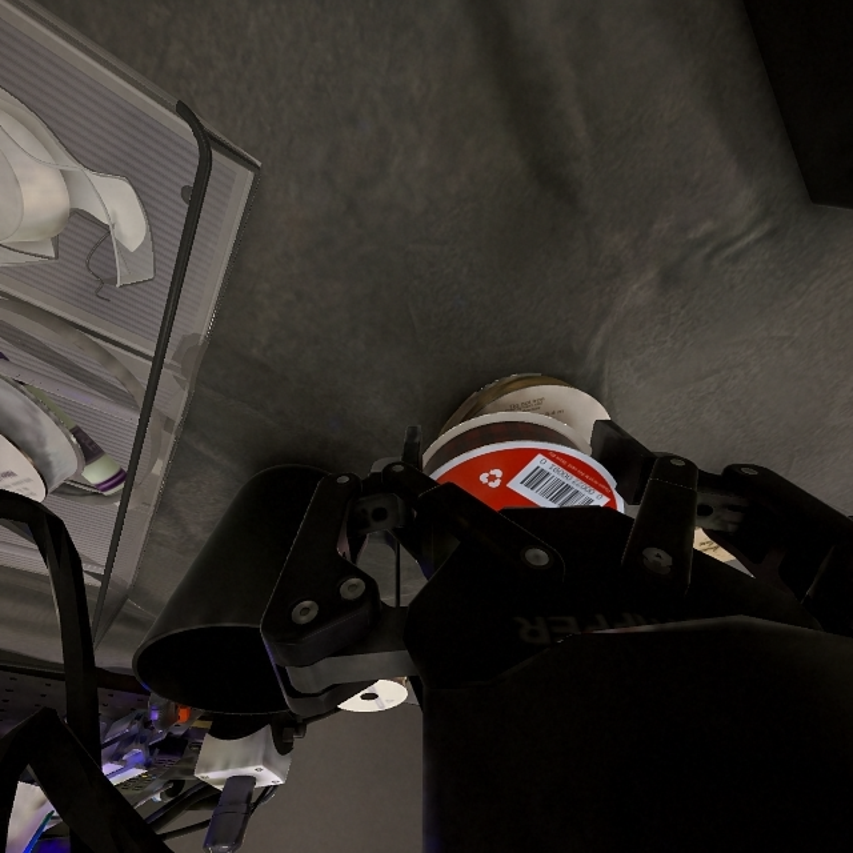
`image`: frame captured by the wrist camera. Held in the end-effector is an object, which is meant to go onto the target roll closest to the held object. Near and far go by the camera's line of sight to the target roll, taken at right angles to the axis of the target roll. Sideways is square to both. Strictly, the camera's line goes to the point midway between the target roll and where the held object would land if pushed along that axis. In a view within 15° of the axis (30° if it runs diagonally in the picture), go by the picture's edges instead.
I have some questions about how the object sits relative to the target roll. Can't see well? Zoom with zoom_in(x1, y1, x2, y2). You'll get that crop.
zoom_in(350, 300, 670, 620)
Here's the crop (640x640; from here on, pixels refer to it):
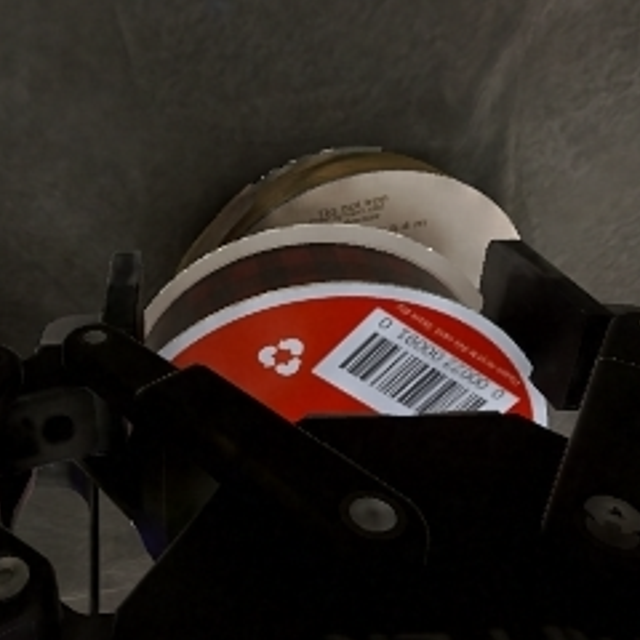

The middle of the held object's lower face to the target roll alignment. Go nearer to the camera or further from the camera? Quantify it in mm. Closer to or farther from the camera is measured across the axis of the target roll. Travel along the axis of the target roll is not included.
Further, 4.3 mm

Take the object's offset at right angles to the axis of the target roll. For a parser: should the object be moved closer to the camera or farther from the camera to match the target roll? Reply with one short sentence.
It should be moved farther from the camera.

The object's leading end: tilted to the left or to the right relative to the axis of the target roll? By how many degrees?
Right, 4°

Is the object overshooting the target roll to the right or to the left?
left

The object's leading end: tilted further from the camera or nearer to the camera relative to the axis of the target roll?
Further

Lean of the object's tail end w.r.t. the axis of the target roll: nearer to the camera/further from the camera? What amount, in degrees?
Nearer, 5°

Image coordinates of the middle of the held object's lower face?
[304, 391]

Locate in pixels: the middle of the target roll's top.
[312, 335]

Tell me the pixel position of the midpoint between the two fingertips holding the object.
[303, 261]

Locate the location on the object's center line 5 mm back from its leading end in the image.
[308, 404]

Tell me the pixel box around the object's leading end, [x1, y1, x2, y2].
[117, 223, 499, 519]

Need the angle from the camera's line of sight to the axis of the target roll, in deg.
42°

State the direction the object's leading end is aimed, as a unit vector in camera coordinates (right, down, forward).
[0.02, -0.47, 0.88]

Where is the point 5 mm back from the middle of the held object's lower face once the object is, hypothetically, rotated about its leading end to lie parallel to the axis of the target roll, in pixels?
[309, 405]
